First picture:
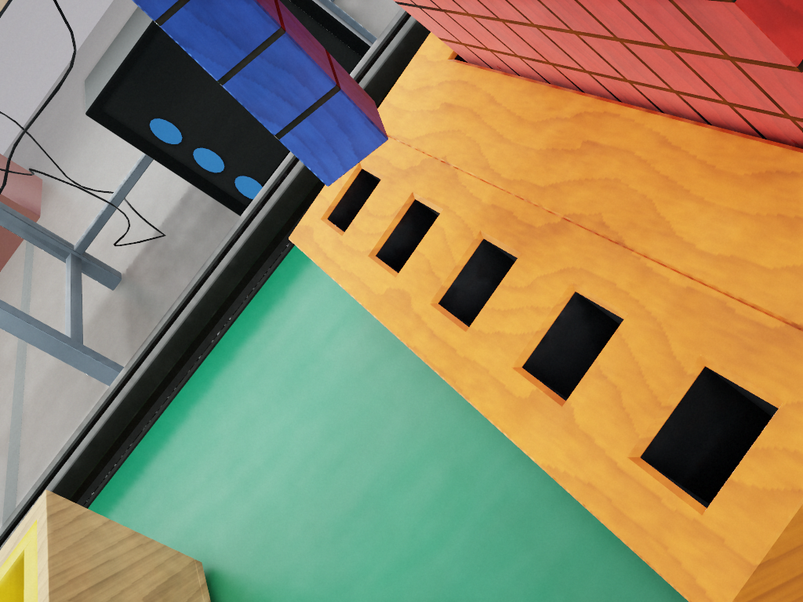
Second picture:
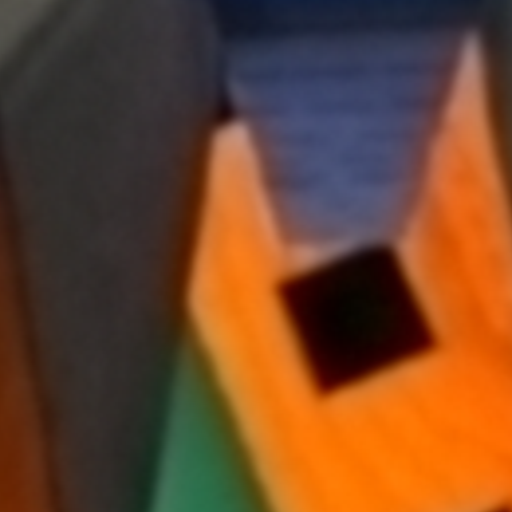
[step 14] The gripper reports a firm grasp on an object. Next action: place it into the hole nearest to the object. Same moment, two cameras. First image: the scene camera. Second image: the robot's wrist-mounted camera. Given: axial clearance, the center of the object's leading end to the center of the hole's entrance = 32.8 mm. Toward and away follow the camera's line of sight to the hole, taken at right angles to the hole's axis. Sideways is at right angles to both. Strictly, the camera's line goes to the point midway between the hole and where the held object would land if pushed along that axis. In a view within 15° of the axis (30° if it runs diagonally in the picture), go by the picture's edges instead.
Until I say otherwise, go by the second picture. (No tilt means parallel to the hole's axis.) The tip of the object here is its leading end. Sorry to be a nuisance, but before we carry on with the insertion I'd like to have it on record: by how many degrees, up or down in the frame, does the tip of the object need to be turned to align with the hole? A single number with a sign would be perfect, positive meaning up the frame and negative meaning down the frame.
-5°

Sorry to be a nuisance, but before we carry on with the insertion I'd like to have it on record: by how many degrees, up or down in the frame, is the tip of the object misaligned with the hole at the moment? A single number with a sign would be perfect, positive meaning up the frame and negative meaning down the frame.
+5°

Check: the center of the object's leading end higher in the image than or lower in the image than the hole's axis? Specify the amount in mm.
higher, 9.4 mm

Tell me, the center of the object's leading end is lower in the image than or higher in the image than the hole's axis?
higher

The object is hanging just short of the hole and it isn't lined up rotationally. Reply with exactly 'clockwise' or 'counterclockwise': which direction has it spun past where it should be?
clockwise

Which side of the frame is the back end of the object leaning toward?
Right

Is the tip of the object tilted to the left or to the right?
The tip is tilted to the left.
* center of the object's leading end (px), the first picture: [352, 144]
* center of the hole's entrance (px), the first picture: [473, 279]
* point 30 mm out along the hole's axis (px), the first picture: [353, 194]
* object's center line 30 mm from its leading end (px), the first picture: [238, 29]
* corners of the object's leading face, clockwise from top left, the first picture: [317, 147], [375, 101], [389, 139], [328, 188]
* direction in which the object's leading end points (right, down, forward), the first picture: [0.60, 0.54, 0.59]
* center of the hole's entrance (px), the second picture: [354, 314]
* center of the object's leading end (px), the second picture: [339, 181]
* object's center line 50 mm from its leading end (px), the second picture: [339, 111]
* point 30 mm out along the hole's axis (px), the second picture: [307, 273]
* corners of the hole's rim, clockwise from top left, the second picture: [267, 280], [390, 225], [444, 347], [318, 403]
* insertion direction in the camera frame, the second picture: [0.17, 0.34, 0.92]
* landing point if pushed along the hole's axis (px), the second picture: [387, 236]
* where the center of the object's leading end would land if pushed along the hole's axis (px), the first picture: [480, 238]

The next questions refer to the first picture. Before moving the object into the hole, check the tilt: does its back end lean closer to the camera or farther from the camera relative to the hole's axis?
closer

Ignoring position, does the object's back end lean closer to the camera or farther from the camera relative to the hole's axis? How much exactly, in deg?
closer, 8 degrees
